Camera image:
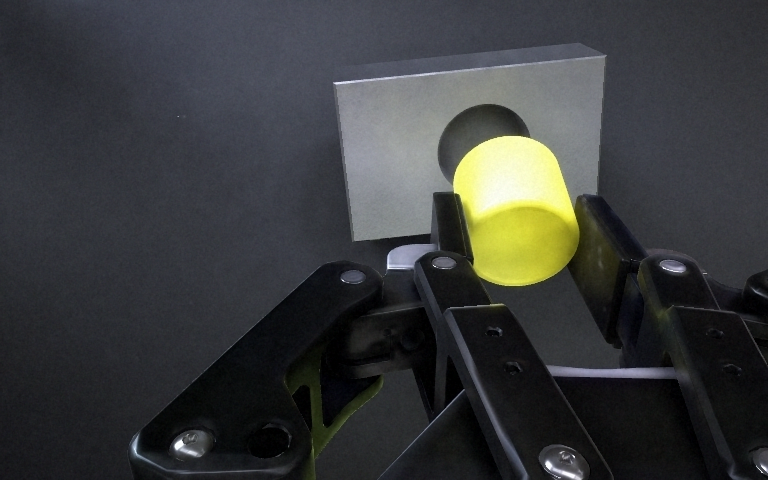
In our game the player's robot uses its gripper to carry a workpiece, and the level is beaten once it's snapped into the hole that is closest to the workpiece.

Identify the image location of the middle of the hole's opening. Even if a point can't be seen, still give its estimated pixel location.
(484, 150)
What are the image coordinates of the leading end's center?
(506, 181)
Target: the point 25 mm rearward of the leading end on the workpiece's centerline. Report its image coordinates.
(518, 236)
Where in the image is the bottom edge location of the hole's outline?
(481, 195)
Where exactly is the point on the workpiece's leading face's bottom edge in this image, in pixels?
(500, 222)
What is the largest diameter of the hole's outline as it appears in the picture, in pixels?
97 px
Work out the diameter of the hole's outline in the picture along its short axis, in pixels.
88 px
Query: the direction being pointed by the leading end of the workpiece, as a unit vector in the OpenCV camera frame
[0.02, -0.64, 0.76]
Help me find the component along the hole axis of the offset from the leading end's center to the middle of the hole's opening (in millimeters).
34.3 mm
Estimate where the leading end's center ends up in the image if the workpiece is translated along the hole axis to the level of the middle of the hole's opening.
(482, 146)
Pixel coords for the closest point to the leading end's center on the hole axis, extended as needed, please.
(508, 186)
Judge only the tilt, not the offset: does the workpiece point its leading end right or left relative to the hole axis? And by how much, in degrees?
right, 5 deg
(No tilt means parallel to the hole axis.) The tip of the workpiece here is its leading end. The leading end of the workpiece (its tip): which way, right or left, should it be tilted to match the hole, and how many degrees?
Left, 5°
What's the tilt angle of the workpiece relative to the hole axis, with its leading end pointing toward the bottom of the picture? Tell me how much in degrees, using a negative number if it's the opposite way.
-15
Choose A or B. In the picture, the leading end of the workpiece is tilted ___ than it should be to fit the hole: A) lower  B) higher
B
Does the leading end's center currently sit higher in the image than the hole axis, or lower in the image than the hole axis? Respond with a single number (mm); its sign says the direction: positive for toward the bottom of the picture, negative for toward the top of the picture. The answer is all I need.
-1.6
